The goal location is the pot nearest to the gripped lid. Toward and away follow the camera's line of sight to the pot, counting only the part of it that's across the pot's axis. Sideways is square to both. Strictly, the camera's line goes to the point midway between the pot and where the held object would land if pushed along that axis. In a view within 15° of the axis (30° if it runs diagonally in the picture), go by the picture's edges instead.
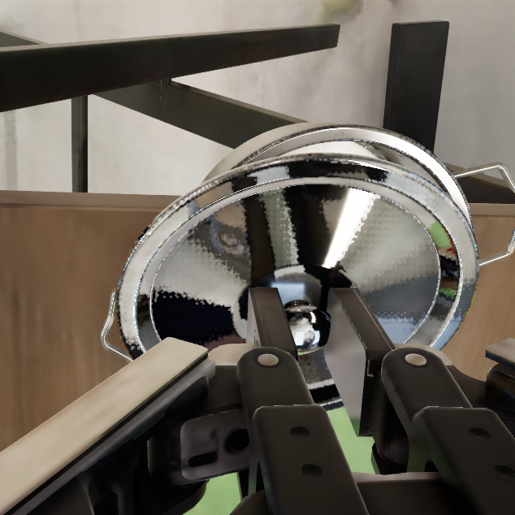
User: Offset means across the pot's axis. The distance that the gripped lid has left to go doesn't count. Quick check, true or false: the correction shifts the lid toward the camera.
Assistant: False
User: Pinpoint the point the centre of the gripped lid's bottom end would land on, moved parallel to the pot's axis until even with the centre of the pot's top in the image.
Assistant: (272, 267)
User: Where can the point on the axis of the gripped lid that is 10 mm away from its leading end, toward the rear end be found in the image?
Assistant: (300, 328)
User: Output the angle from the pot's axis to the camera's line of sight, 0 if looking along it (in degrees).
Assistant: 33°
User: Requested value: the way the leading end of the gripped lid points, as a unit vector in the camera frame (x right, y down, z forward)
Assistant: [-0.05, -0.65, 0.76]
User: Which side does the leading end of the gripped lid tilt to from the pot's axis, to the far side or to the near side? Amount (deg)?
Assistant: Near side, 11°
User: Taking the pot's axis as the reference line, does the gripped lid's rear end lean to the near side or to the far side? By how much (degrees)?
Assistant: Far side, 11°
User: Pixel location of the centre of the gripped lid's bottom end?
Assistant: (293, 302)
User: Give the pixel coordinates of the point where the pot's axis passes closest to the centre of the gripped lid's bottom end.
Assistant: (354, 316)
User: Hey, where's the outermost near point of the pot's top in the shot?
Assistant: (245, 158)
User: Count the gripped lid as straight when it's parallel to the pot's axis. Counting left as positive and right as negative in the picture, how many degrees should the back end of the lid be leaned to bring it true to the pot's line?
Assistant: -14°
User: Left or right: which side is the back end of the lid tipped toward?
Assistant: Left
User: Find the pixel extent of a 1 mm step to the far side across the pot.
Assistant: 2.7
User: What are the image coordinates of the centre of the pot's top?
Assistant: (327, 281)
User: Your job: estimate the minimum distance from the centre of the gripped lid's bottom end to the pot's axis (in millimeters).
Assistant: 19.3 mm
